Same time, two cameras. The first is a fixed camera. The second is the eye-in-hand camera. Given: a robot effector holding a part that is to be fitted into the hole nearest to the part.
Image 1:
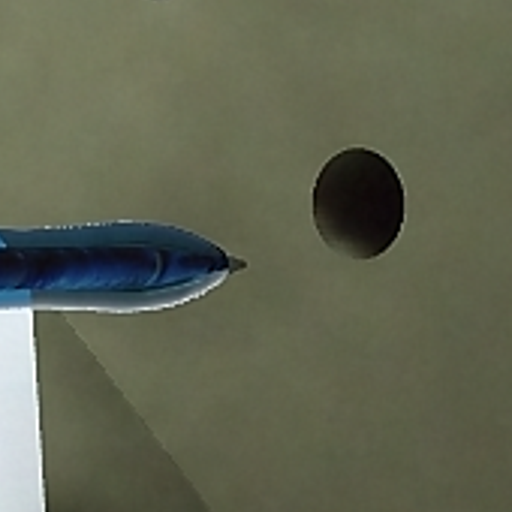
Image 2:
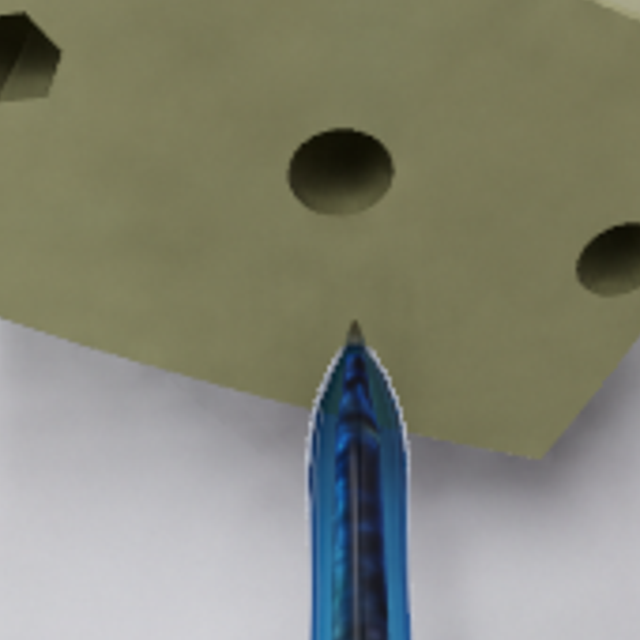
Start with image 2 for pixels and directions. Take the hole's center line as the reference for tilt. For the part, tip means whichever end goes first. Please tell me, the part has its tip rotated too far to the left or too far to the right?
Too far to the right.
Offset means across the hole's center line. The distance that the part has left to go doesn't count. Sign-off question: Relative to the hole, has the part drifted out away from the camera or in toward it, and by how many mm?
Out away from the camera, 7 mm
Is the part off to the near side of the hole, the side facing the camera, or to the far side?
far
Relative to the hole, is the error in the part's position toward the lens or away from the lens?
Away from the lens
